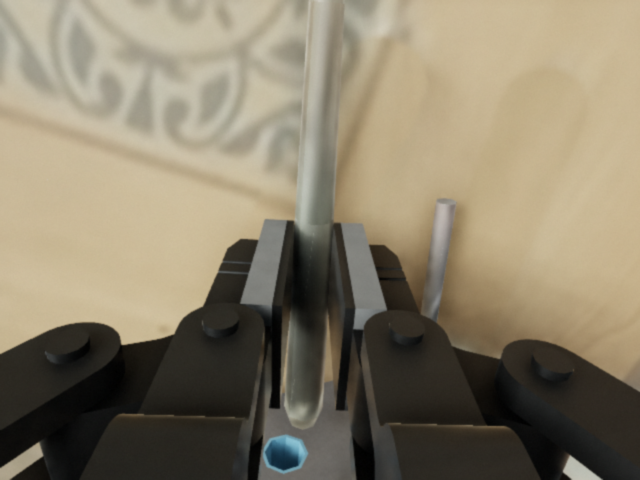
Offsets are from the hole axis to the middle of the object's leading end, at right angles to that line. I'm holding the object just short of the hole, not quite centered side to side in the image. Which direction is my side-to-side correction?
Leftward.
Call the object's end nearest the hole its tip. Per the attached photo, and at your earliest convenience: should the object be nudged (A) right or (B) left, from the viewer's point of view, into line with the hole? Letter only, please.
B
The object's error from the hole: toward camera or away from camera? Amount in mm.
Away from camera, 4 mm.
